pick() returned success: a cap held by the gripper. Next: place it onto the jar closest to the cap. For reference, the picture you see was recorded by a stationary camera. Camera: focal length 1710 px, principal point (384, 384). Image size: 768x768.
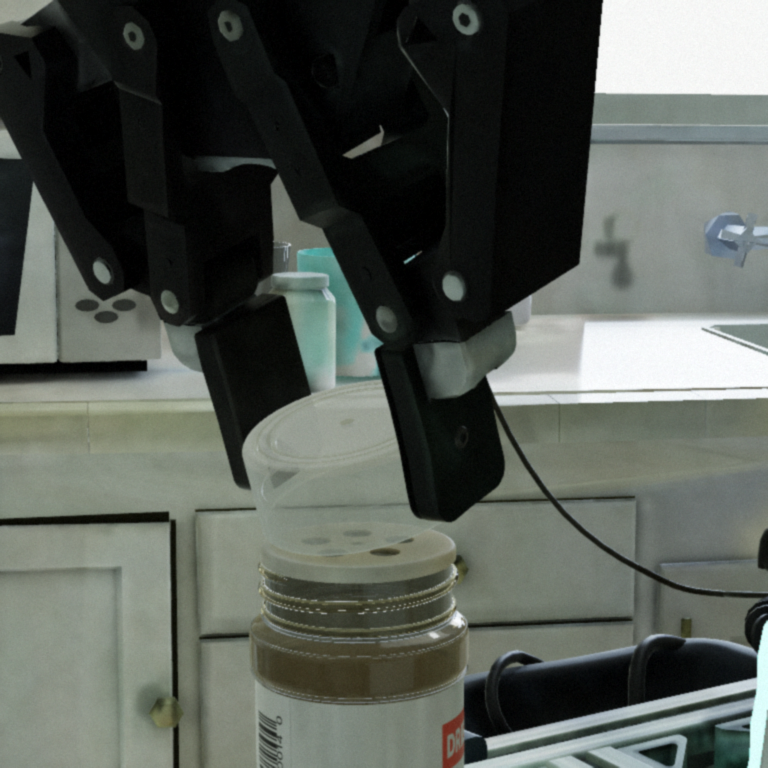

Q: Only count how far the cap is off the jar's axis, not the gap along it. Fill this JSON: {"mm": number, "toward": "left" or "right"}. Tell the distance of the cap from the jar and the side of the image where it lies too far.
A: {"mm": 1.9, "toward": "right"}

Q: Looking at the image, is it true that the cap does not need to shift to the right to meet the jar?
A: Yes

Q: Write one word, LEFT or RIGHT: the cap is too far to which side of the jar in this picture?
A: RIGHT

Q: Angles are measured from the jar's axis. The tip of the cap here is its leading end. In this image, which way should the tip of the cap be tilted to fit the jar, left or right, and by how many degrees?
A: Left, 12 degrees

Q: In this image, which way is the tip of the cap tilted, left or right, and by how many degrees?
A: Right, 12 degrees

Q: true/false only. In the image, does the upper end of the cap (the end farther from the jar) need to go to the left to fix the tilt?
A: false

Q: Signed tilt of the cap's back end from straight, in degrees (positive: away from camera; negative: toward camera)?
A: -13°

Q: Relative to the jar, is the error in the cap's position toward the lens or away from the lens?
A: Away from the lens

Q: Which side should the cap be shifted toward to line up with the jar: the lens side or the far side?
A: the lens side
